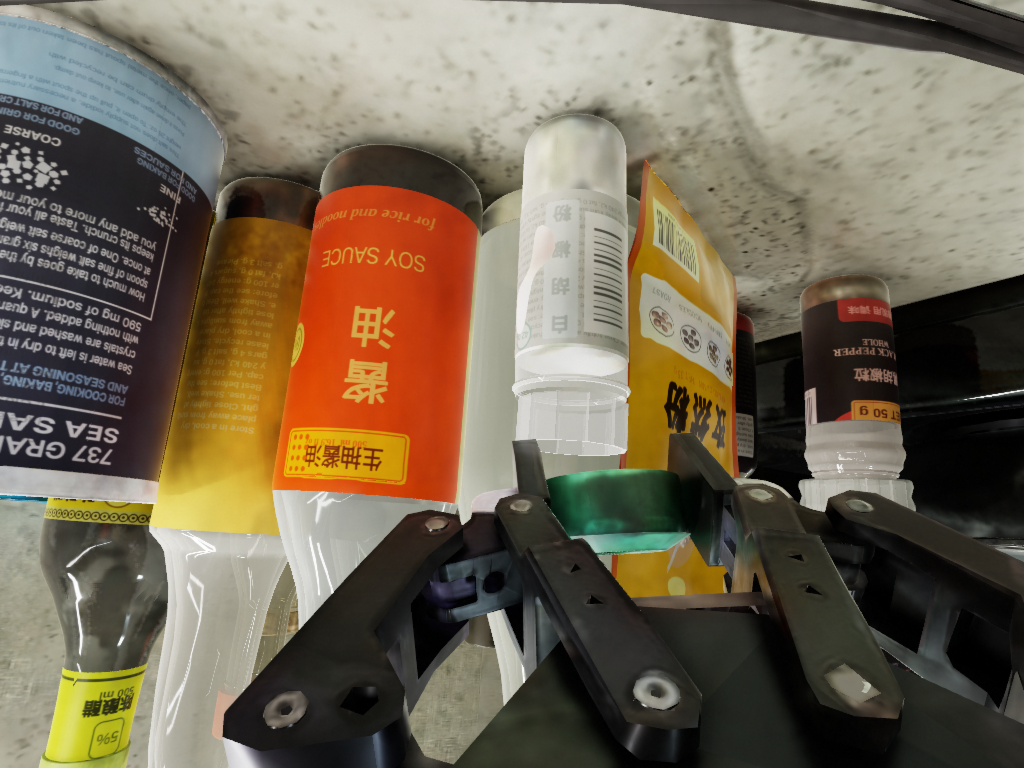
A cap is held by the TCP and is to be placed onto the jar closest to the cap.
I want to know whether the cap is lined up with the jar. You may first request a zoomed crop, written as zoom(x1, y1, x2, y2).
zoom(420, 310, 810, 700)
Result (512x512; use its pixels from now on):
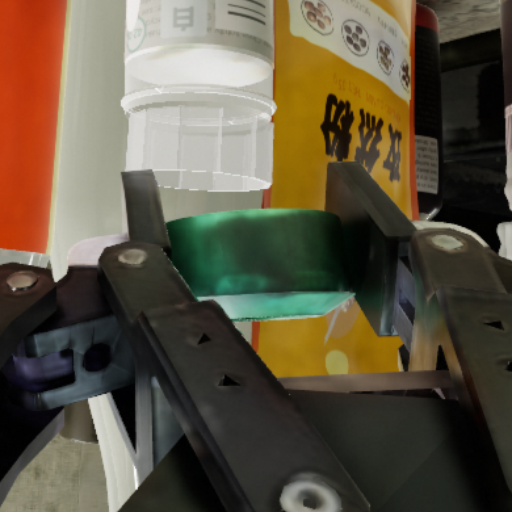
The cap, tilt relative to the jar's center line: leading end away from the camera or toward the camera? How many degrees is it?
Away, 4°
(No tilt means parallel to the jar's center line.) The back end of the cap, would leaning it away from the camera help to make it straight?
Yes
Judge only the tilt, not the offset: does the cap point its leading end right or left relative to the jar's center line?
Left
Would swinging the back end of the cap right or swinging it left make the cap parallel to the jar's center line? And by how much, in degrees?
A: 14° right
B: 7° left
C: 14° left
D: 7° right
B
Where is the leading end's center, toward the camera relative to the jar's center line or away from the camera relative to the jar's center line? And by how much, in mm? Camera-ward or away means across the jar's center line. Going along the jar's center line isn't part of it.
Unclear from this view: somewhere between 23 mm toward and 12 mm toward. A closer look or another angle would help.
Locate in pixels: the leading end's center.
[244, 224]
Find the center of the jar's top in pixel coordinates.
[196, 182]
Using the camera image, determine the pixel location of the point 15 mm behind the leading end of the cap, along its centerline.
[251, 295]
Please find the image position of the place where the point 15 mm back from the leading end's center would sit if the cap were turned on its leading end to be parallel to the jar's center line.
[242, 296]
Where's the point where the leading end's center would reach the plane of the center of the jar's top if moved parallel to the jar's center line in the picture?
[245, 174]
